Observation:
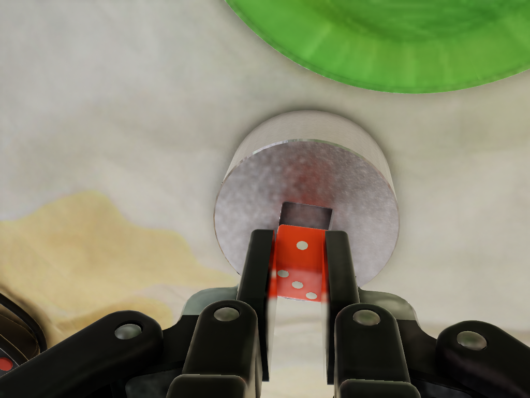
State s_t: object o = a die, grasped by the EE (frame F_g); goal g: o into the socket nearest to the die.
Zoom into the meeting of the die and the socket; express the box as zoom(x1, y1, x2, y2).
zoom(250, 160, 400, 310)
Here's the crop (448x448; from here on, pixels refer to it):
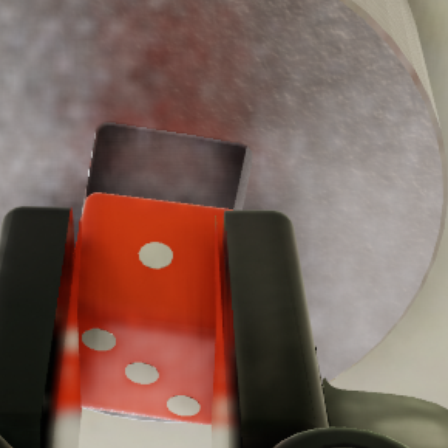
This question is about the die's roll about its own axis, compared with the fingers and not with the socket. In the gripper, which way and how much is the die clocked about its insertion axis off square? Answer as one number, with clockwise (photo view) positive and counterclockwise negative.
2°
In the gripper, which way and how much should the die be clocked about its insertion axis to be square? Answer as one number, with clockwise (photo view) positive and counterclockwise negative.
-2°
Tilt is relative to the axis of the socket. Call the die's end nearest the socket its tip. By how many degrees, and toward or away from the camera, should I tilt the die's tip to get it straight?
17 degrees, away from the camera.
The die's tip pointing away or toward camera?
toward
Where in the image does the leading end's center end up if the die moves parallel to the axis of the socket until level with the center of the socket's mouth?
(166, 202)
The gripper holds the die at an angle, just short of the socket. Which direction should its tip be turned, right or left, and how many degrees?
Left, 3 degrees
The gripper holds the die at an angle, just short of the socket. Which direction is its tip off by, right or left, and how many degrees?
Right, 3 degrees
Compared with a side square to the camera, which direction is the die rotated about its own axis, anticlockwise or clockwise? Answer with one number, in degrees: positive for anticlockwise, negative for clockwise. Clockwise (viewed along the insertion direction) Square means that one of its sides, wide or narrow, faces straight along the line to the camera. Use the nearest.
3
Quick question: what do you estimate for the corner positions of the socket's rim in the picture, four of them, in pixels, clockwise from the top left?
(96, 119), (256, 145), (227, 280), (75, 254)
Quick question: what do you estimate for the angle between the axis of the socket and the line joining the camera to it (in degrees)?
30°
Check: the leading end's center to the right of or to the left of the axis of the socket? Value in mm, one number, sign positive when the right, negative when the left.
0.3
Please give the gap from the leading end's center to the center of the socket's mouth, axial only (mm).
8.9 mm
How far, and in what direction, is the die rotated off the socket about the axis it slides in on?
5 degrees counterclockwise
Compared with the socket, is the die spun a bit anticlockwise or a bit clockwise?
anticlockwise
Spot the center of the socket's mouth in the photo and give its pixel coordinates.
(163, 201)
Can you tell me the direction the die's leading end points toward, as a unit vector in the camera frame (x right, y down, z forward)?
[0.17, -0.69, 0.71]
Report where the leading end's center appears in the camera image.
(161, 247)
